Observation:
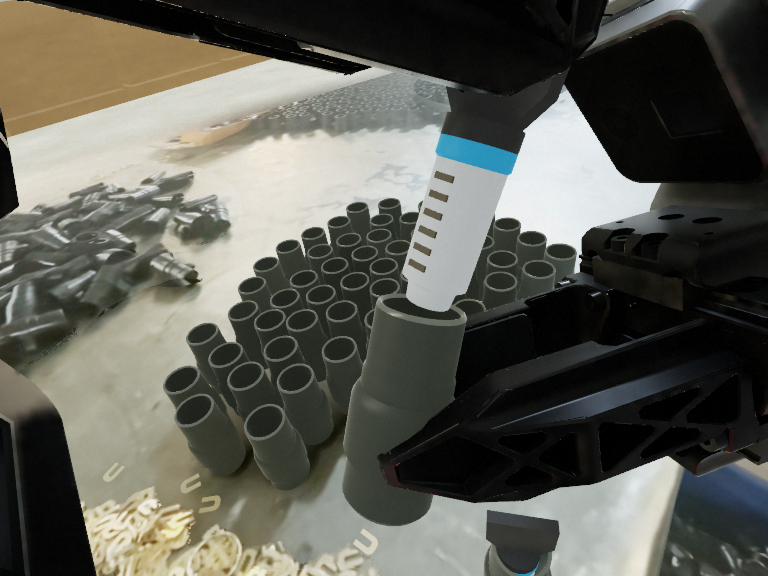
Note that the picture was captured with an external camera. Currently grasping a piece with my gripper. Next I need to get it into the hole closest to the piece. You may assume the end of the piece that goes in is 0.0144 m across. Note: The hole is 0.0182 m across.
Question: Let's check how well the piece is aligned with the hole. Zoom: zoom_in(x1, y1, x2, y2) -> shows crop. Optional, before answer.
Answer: zoom_in(190, 40, 560, 410)
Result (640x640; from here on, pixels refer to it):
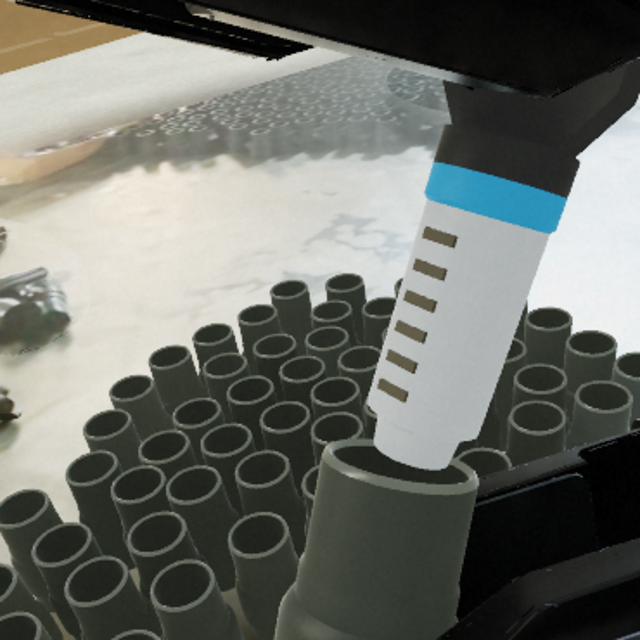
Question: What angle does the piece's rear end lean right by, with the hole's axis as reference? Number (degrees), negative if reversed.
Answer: 7
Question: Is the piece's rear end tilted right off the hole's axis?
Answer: yes
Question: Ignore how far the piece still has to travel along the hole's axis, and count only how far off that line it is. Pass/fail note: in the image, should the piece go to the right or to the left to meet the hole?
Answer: To the left
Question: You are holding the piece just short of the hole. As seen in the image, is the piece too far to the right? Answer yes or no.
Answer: Yes
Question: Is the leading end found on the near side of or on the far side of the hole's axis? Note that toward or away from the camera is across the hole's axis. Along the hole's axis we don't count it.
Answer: near side
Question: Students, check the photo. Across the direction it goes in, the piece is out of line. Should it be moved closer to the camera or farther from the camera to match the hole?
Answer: Farther
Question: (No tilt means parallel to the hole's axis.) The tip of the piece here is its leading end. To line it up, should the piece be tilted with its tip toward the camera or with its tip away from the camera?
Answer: Tilt it 6° with its tip toward the camera.
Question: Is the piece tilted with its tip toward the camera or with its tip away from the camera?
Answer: It's tilted 6° with its tip away from the camera.
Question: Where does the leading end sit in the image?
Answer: (411, 451)
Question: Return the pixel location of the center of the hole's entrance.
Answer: (401, 460)
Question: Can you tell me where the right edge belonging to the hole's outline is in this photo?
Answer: (471, 473)
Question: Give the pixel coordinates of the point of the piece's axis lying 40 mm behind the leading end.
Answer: (517, 124)
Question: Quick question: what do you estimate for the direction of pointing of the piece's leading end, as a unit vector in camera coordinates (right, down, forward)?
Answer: [-0.26, 0.91, 0.33]
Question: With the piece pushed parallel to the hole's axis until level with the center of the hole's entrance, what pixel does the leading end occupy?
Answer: (408, 466)
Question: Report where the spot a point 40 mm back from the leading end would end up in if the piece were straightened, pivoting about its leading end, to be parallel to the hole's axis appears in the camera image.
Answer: (472, 122)
